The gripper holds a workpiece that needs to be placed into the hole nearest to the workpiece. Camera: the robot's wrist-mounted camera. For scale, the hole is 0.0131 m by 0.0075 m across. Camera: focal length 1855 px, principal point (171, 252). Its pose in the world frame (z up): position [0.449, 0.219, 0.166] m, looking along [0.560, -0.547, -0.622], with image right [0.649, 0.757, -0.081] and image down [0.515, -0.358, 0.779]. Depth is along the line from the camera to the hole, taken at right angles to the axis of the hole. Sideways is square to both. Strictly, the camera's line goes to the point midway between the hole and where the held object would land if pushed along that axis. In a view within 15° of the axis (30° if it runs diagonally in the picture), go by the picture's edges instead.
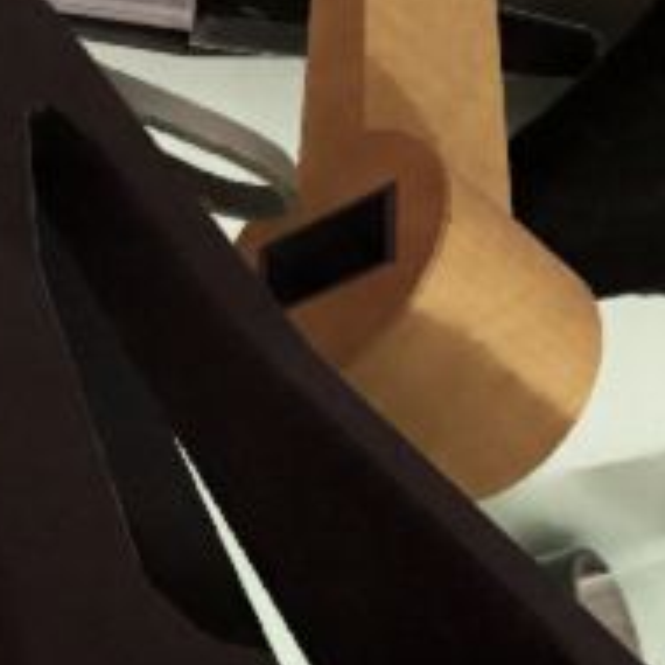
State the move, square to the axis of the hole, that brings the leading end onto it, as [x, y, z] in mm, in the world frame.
[0.0, 0.7, 3.2]

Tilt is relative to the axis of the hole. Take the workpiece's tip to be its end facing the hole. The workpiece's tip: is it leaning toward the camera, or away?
away

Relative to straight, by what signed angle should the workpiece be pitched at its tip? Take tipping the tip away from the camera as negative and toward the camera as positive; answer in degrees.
+10°

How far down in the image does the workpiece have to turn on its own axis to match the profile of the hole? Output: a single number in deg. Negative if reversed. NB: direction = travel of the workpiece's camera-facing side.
-2

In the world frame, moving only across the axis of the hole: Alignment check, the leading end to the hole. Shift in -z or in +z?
+z

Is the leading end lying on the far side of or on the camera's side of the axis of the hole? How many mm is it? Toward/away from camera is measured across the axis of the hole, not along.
far side, 3 mm

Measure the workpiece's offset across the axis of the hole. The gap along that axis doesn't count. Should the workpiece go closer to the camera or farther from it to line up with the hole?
Closer

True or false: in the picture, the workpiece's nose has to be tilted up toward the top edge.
False

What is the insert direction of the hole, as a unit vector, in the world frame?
[1.00, 0.04, 0.00]
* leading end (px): (285, 200)
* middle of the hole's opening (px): (324, 253)
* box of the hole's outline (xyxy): [263, 190, 386, 316]
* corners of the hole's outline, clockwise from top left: (268, 248), (386, 190), (385, 259), (263, 316)
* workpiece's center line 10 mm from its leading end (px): (206, 161)
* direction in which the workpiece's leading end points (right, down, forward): [0.69, 0.31, 0.66]

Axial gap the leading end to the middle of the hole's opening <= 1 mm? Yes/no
no
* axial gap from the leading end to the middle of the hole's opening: 5 mm
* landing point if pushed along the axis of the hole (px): (319, 227)
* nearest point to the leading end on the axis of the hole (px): (290, 226)
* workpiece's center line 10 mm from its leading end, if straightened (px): (207, 137)
